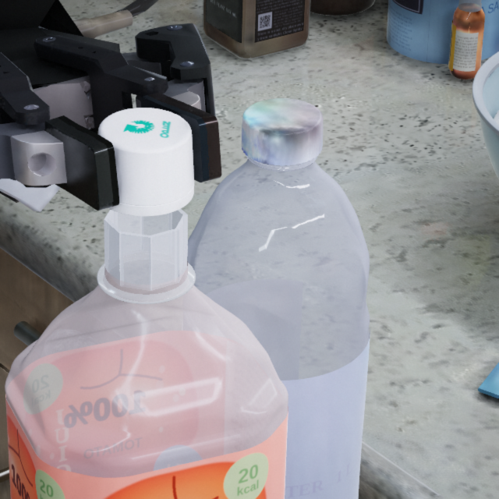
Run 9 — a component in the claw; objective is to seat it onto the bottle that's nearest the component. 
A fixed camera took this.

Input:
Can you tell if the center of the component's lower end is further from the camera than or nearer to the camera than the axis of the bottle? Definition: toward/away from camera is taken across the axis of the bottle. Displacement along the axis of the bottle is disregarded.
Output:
Further

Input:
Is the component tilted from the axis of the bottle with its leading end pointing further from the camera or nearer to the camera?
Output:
Further

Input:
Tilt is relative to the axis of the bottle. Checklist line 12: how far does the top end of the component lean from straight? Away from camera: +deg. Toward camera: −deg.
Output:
-2°

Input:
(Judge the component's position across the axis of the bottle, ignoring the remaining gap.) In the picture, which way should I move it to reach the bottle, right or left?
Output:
right

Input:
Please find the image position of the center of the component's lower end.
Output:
[143, 190]

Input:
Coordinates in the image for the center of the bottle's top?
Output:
[145, 216]

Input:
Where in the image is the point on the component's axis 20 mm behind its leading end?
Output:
[144, 136]

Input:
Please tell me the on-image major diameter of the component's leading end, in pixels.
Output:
100 px

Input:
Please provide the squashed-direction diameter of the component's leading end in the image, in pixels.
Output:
51 px

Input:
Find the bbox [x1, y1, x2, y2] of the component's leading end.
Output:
[93, 166, 193, 216]

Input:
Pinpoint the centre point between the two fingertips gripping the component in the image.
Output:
[160, 164]

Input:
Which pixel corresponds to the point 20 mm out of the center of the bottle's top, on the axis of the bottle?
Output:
[145, 162]

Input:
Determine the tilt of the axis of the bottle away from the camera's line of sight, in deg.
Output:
61°

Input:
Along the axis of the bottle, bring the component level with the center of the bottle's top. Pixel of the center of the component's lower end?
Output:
[143, 214]

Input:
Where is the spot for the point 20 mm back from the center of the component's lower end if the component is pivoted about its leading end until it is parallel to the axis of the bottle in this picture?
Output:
[143, 135]

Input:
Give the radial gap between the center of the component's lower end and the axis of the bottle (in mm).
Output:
2 mm
